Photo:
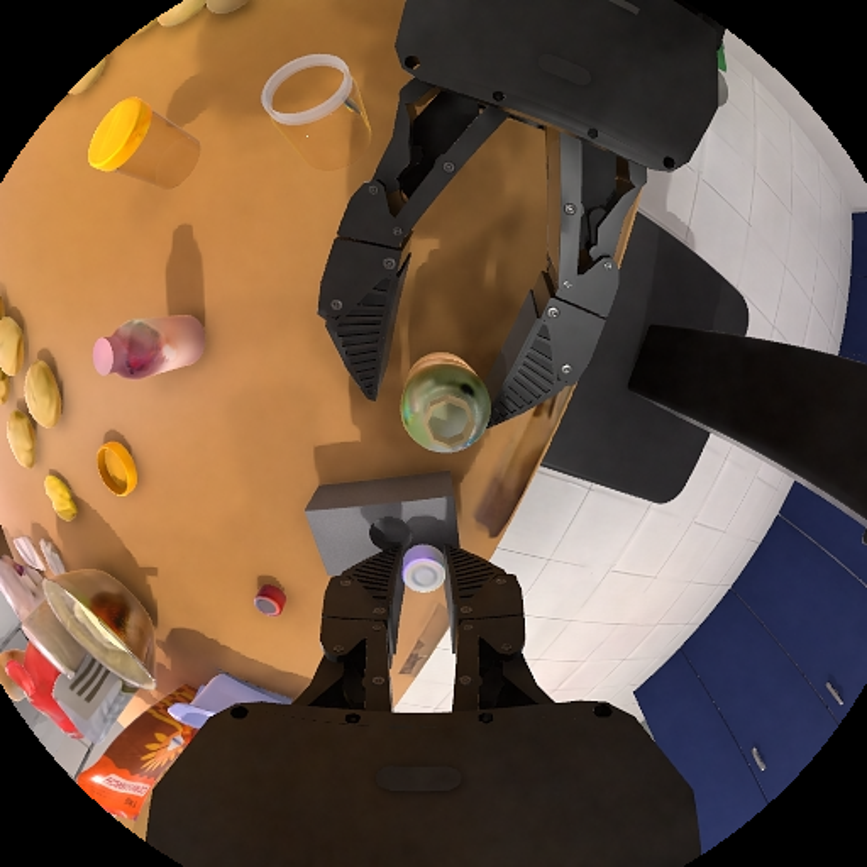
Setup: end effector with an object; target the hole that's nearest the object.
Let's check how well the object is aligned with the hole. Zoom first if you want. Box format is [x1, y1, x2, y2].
[340, 420, 540, 620]
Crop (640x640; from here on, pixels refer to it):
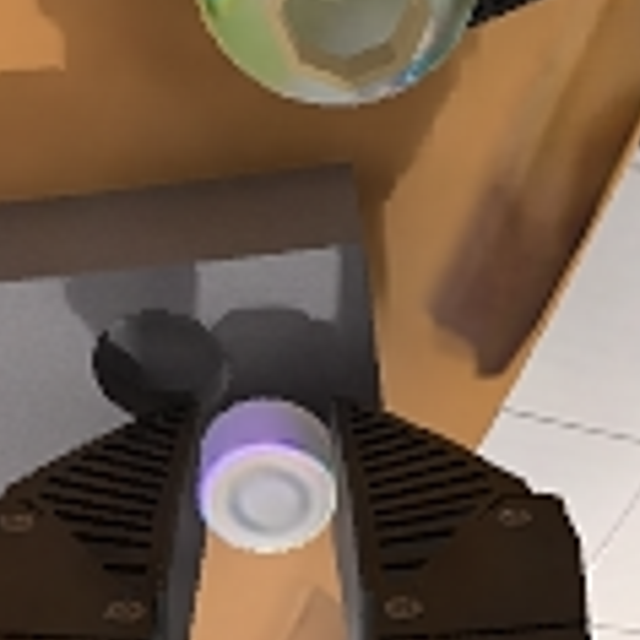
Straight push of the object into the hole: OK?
No. Tilt the object's back end 8° farther from the camera, pivoting on its leading end. Shift the object 19 mm left and 13 mm closer to the camera. Then push it straight in.
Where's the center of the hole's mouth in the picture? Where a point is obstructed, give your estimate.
(160, 368)
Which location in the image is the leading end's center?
(266, 452)
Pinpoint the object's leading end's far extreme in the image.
(261, 505)
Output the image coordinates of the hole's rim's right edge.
(229, 373)
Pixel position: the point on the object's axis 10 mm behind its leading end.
(267, 482)
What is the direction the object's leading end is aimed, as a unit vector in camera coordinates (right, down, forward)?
[-0.04, -0.18, 0.98]
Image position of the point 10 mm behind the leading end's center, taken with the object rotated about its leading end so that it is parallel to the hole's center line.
(266, 489)
